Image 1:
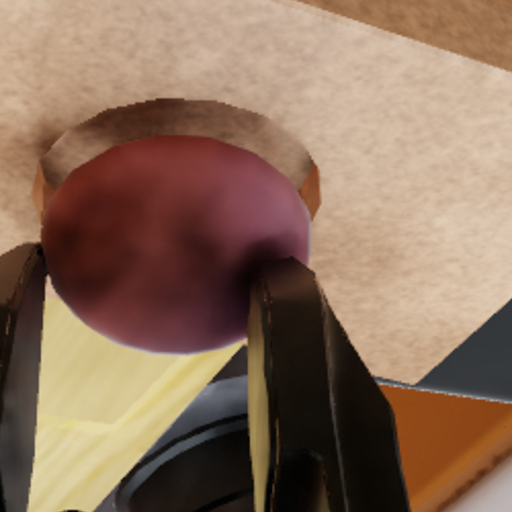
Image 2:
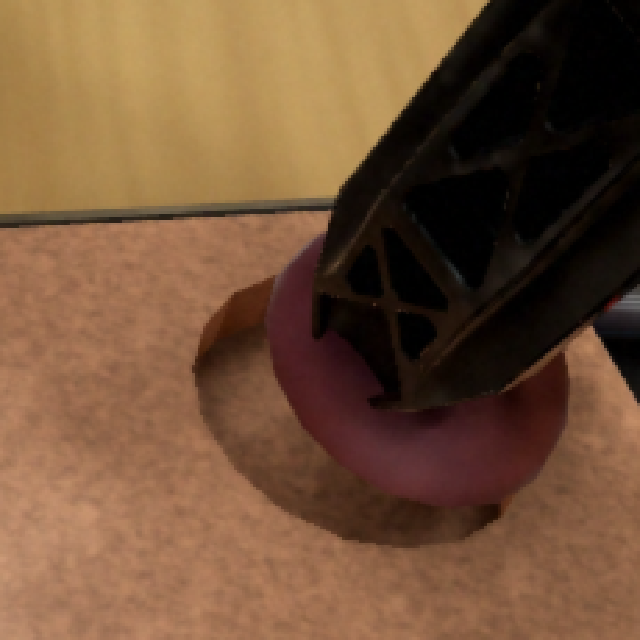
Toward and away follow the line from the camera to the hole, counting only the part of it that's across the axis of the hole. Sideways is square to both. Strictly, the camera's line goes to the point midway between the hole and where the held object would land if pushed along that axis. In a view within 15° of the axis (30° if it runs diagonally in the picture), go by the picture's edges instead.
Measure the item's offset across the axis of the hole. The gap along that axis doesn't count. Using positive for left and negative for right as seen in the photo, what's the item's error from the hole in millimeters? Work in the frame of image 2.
-3.1 mm
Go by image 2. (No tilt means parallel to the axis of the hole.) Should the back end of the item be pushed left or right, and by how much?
Left, 8.5°
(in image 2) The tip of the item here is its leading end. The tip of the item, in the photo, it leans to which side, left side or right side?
left
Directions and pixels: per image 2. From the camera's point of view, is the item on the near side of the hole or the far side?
The near side.
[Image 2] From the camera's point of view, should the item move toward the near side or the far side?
Toward the far side.
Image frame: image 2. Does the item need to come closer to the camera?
No.
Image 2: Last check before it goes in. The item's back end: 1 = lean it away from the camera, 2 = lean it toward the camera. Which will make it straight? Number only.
1
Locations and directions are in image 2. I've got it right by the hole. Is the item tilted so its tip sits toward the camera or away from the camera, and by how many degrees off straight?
Tip away from the camera, 3.4°
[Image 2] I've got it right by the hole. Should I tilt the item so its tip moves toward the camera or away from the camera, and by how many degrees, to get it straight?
Tip toward the camera, 3.4°
